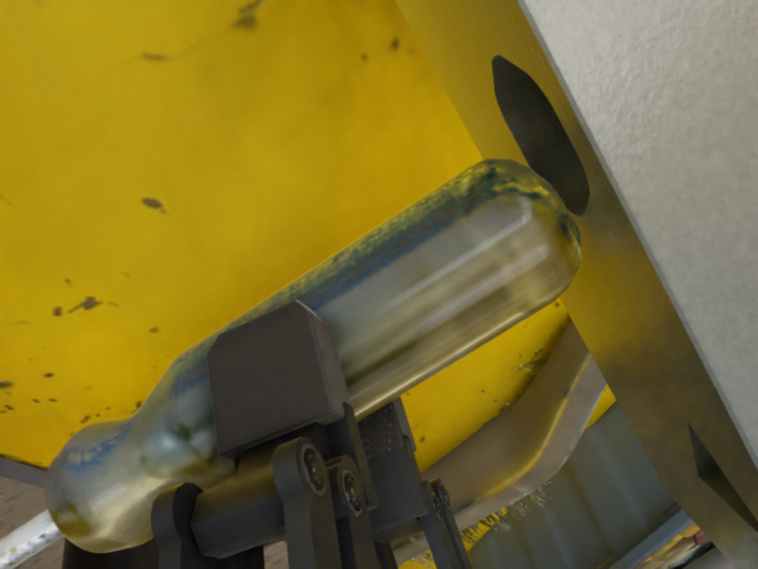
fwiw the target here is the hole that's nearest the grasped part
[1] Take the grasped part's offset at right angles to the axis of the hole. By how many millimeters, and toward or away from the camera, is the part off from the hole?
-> 6.1 mm away from the camera.

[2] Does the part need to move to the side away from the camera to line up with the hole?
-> No

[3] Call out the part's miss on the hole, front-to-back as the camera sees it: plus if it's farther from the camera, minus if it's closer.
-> +6.1 mm

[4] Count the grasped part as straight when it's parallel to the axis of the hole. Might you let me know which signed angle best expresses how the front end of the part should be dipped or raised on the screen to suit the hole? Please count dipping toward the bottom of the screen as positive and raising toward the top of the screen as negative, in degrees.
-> +2°

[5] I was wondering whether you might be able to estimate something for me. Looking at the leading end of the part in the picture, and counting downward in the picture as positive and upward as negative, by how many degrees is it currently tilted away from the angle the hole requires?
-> -2°

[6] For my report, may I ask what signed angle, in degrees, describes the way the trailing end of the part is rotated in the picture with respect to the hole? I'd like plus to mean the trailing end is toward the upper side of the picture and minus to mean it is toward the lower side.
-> -2°

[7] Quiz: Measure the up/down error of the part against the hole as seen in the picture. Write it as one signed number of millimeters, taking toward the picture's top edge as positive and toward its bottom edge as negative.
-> -11.4 mm
